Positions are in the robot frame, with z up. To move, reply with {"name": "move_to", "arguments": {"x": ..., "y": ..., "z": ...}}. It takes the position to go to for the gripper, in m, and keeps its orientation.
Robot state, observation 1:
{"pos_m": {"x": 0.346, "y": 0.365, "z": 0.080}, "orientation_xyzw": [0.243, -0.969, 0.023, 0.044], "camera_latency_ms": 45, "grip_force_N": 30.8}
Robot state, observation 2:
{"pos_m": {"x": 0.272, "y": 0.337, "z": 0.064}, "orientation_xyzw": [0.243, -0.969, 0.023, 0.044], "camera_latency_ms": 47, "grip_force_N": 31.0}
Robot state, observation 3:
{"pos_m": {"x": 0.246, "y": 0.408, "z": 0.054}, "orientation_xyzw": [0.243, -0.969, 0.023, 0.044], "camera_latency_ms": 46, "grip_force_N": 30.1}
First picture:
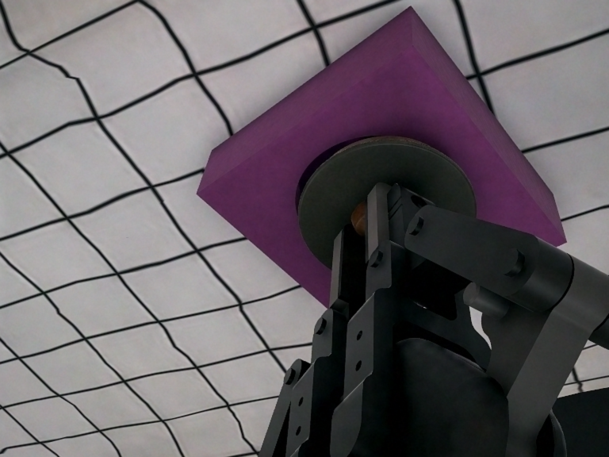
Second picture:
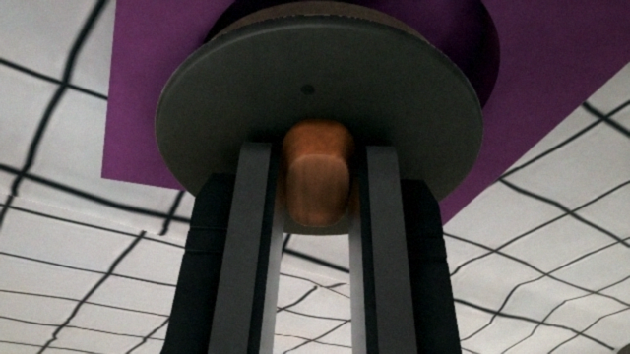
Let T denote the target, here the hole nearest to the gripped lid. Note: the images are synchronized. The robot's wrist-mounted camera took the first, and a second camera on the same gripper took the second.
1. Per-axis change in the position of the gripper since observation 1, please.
{"x": -0.100, "y": 0.043, "z": -0.026}
